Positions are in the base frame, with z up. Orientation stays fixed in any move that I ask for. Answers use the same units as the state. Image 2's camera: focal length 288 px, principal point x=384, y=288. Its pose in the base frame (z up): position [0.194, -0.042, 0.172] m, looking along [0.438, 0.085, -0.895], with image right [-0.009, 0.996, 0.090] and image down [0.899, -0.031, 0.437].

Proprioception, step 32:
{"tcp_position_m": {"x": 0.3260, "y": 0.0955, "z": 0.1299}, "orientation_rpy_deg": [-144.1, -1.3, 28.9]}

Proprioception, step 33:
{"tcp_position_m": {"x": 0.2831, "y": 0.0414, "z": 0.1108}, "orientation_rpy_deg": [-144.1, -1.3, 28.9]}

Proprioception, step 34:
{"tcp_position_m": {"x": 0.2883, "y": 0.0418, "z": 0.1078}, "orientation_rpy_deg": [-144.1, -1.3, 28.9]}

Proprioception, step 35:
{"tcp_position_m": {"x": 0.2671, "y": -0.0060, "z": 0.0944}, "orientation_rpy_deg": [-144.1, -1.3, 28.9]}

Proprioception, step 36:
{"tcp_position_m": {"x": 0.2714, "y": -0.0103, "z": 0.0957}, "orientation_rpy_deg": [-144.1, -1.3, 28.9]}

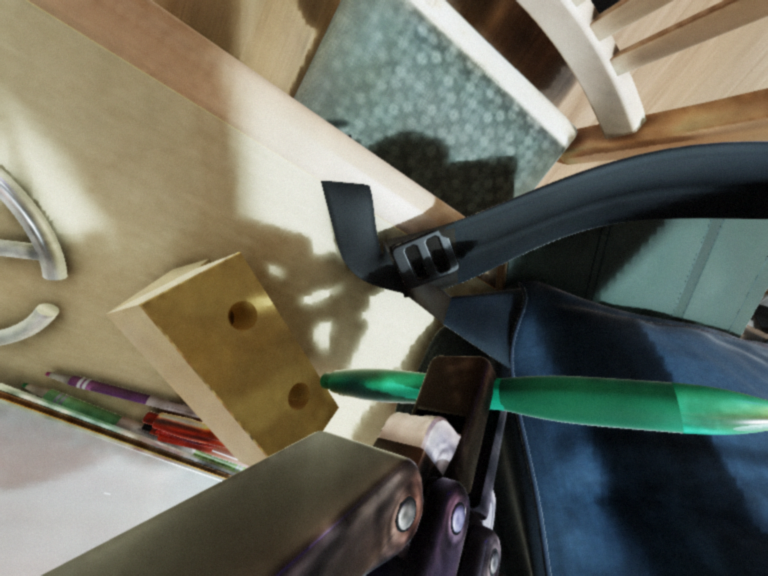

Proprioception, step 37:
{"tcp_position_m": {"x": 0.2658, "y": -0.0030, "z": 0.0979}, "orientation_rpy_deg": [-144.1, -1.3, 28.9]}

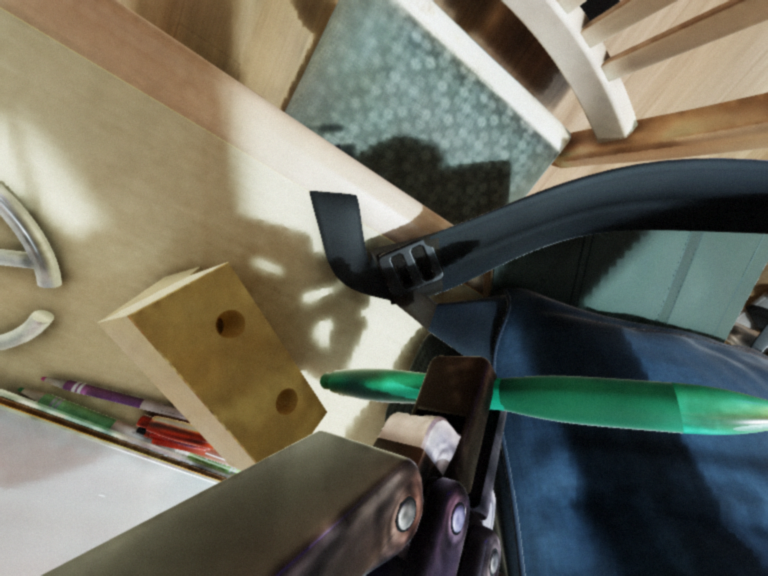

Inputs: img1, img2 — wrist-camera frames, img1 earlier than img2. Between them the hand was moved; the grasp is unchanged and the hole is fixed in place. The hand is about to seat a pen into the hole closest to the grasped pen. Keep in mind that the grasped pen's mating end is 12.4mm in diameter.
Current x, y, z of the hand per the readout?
{"x": 0.2658, "y": -0.0030, "z": 0.0979}
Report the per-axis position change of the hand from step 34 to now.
{"x": -0.0225, "y": -0.0448, "z": -0.0099}
